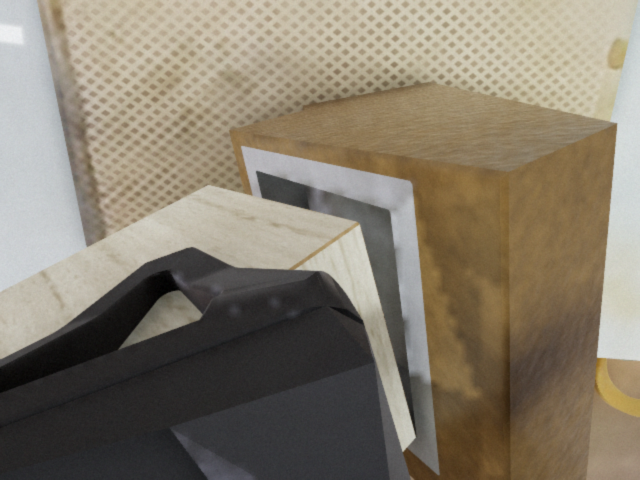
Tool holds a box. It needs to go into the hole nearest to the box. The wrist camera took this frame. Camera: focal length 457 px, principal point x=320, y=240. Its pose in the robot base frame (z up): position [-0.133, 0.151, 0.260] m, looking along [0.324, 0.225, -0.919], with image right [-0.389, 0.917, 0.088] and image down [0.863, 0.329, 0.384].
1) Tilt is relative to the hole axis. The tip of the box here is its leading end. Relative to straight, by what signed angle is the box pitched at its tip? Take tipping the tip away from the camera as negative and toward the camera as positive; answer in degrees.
-2°
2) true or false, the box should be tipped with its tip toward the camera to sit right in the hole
true
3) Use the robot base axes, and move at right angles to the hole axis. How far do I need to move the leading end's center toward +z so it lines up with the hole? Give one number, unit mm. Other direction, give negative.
-5
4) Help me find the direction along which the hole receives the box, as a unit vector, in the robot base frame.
[-0.48, 0.74, -0.47]
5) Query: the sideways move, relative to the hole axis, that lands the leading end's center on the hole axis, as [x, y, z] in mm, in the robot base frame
[4.5, -0.1, -4.7]
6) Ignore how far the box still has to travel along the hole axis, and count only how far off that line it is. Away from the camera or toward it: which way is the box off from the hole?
toward
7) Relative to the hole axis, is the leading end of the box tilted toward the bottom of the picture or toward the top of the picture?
Up
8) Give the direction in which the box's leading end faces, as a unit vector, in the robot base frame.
[-0.55, 0.61, -0.57]
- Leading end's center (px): x=305, y=301
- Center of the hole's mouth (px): x=328, y=291
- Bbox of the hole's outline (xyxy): [255, 170, 416, 438]
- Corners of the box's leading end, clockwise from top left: x=209, y=184, x=360, y=221, x=417, y=437, x=276, y=344
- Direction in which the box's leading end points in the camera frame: [0.72, -0.49, 0.48]
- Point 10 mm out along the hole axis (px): x=306, y=301
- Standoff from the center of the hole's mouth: 13 mm
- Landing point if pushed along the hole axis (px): x=334, y=287
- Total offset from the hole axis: 7 mm
